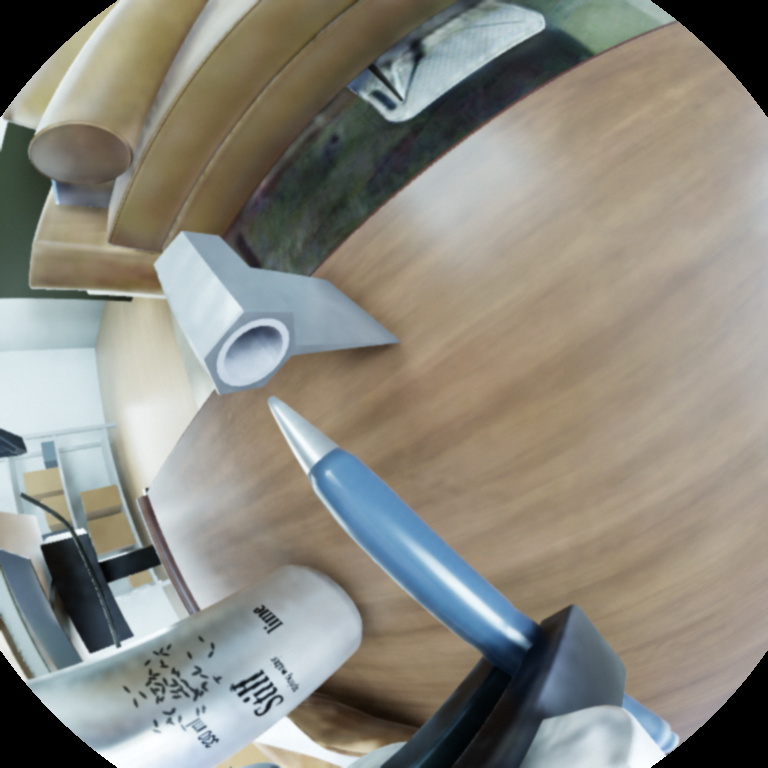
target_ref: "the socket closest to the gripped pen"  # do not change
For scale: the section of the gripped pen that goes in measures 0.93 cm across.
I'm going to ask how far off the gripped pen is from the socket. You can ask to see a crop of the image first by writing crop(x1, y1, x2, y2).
crop(180, 270, 460, 550)
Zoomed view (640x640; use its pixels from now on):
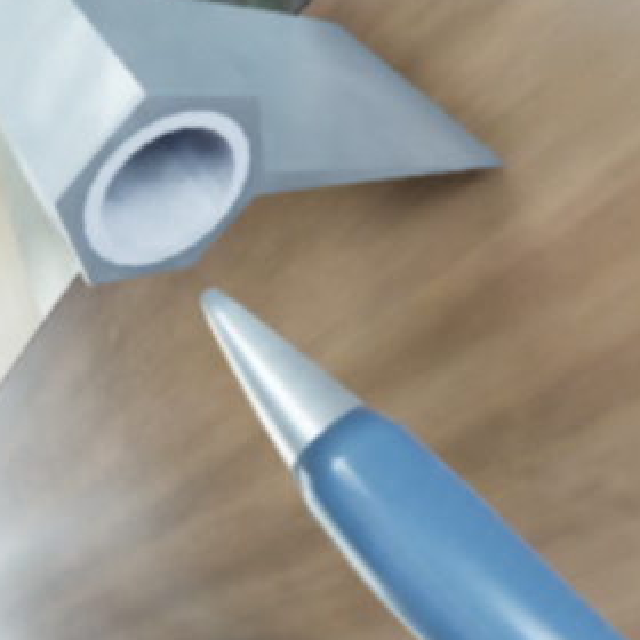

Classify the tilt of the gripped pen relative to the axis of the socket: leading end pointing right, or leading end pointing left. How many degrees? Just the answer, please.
Left, 1 degree

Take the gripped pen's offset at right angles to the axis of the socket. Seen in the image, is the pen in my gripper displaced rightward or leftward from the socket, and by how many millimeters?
Leftward, 2.6 mm

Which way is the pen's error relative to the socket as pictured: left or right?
Left

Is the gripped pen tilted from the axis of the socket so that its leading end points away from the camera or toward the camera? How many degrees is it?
Toward, 6 degrees

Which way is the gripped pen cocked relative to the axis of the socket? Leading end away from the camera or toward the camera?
Toward

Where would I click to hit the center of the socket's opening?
(169, 192)

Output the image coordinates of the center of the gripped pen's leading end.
(205, 291)

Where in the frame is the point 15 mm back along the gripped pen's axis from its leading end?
(329, 439)

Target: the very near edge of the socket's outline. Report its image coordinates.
(139, 147)

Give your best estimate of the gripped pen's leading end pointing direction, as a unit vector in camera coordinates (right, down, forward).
[-0.69, -0.68, 0.26]

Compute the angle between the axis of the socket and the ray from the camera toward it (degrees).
50 degrees

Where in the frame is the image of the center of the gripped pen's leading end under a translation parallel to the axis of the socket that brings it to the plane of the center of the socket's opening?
(148, 215)
